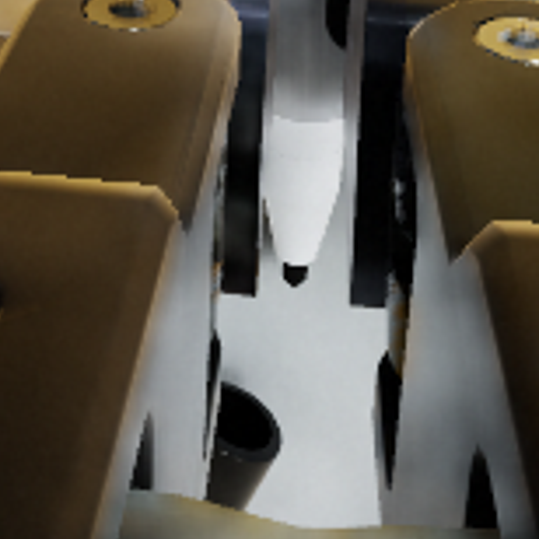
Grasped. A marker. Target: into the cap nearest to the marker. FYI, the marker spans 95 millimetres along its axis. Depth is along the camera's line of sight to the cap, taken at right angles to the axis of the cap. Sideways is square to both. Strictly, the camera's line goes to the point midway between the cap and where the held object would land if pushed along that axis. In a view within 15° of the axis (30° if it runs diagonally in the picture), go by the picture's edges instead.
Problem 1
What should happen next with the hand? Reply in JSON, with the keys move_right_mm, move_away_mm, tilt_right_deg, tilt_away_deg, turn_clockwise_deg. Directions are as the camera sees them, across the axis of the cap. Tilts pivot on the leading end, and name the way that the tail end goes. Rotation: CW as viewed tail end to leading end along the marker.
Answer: {"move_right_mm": 1.2, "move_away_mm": -3.4, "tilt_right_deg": 20, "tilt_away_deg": 11, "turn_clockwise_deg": 0}
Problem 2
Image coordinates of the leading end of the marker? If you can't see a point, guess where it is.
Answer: [293, 288]
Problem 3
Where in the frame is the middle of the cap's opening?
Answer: [236, 418]
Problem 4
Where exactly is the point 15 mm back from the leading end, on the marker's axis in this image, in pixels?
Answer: [302, 153]
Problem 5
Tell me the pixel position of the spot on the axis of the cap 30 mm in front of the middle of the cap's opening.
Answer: [379, 165]
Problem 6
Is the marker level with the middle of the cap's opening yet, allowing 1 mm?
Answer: No
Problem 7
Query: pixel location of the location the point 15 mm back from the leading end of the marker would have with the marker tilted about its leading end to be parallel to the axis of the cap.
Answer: [365, 161]
